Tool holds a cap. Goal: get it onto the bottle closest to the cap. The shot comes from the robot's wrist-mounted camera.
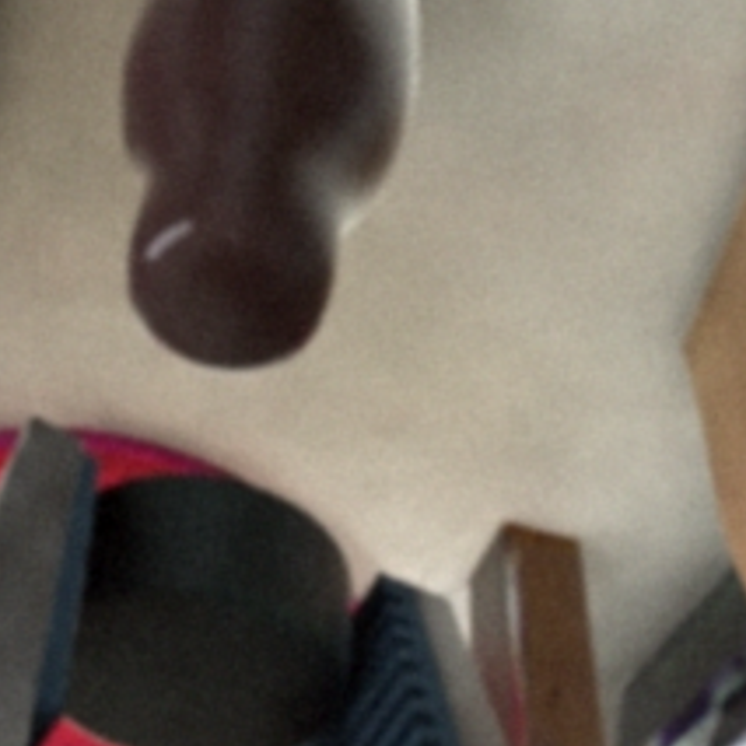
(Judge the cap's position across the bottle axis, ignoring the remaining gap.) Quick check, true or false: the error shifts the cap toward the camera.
False
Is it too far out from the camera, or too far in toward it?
Too far out from the camera, 7 mm.
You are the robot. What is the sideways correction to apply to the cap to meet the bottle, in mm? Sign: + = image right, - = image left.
-3 mm
